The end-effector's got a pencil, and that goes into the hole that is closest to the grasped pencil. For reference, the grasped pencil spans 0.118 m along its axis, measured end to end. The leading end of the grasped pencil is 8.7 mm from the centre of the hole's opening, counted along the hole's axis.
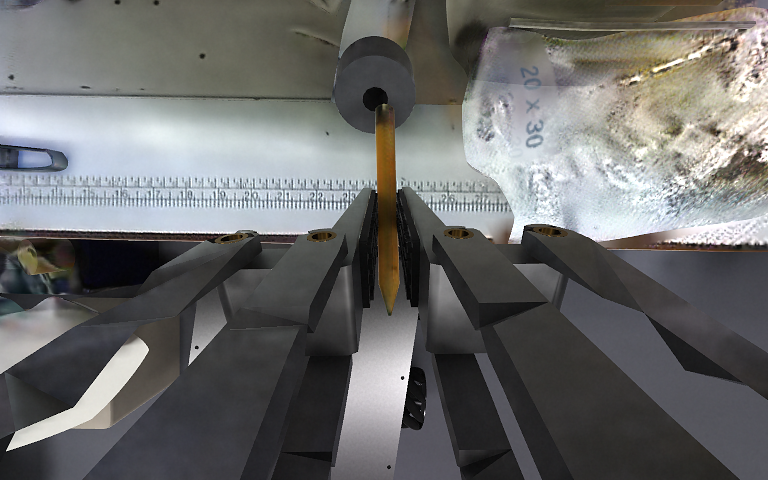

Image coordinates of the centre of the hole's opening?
(375, 99)

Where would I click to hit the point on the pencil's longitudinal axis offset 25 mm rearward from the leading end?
(385, 146)

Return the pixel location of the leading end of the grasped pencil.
(384, 109)

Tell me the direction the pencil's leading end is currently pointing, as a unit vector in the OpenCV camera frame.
[-0.02, -0.97, 0.23]

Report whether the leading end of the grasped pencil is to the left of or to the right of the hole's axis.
right

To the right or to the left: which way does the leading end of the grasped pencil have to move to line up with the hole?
left

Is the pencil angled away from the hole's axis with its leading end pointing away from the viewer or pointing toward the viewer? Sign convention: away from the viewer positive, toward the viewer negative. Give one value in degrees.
-16

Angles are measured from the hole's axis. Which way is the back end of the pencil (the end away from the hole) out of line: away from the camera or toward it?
Away from the camera

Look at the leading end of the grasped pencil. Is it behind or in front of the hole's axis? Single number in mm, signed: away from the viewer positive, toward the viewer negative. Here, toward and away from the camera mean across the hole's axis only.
1

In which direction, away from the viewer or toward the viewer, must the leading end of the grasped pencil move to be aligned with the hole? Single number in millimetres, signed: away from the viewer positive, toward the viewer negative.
-1

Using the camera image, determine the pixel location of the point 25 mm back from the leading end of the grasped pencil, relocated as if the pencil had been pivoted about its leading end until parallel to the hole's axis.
(385, 137)

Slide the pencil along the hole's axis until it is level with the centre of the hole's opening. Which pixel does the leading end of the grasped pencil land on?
(384, 100)
